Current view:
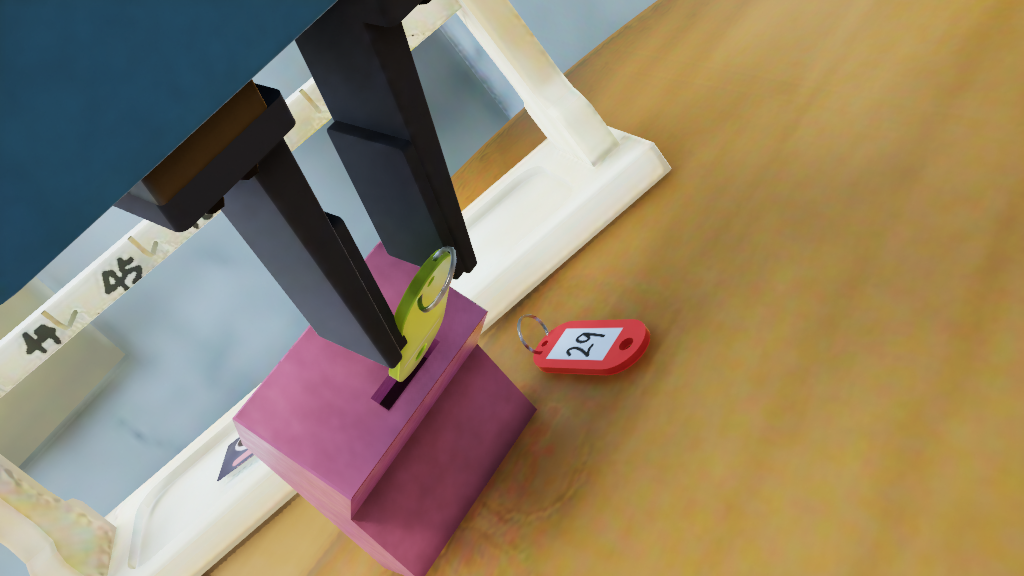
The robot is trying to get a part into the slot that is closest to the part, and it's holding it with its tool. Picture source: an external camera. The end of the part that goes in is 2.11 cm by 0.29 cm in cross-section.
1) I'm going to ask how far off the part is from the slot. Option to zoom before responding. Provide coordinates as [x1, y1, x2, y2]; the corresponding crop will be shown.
[300, 200, 580, 480]
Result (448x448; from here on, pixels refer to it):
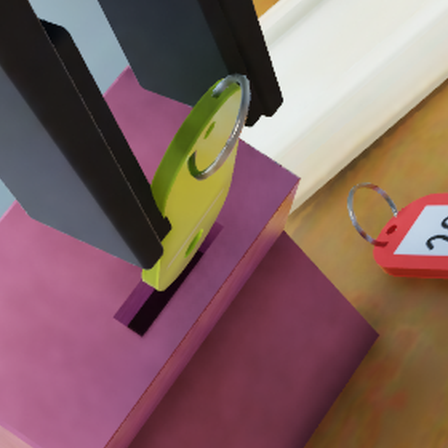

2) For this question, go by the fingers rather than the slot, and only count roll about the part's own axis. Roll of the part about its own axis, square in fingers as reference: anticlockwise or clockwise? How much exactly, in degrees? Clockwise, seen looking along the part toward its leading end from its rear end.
3° anticlockwise

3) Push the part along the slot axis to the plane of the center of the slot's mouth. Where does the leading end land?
(180, 275)

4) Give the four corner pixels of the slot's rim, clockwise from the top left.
(195, 208), (224, 226), (142, 337), (112, 317)

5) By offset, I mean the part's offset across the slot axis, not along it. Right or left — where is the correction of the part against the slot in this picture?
Left

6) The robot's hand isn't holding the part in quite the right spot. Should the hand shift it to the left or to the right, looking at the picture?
It should shift it to the left.

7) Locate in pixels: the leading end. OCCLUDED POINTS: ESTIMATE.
(184, 254)

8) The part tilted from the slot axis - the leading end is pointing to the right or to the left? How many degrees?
1° right

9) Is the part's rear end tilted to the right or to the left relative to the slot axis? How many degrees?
1° left

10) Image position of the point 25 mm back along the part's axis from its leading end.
(192, 190)

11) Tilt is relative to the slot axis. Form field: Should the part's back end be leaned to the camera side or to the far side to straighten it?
The back end should be leaned 2° to the camera side.

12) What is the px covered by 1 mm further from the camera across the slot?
5.6

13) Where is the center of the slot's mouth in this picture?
(169, 271)

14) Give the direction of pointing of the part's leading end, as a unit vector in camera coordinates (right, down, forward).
[-0.14, 0.45, 0.88]

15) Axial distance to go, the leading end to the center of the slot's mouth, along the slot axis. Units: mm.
11 mm

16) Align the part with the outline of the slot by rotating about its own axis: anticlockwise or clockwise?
clockwise

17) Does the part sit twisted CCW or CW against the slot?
It sits twisted 2° CCW.
